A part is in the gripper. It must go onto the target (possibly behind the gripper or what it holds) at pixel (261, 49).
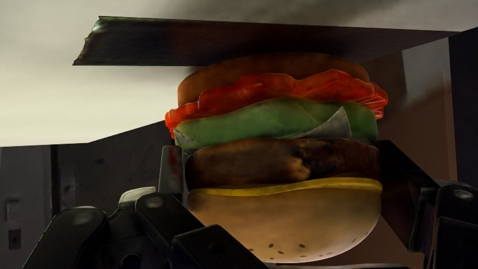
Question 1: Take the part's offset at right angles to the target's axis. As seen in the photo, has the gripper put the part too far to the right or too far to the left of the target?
It has put it too far to the right.

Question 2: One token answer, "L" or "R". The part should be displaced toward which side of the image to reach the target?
L

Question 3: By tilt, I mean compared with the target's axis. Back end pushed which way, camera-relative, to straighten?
Away from the camera.

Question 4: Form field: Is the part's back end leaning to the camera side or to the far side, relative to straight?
The back end leans 8° to the camera side.

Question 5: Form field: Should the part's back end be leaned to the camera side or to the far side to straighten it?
The back end should be leaned 8° to the far side.

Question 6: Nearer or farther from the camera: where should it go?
nearer

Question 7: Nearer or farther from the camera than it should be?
farther
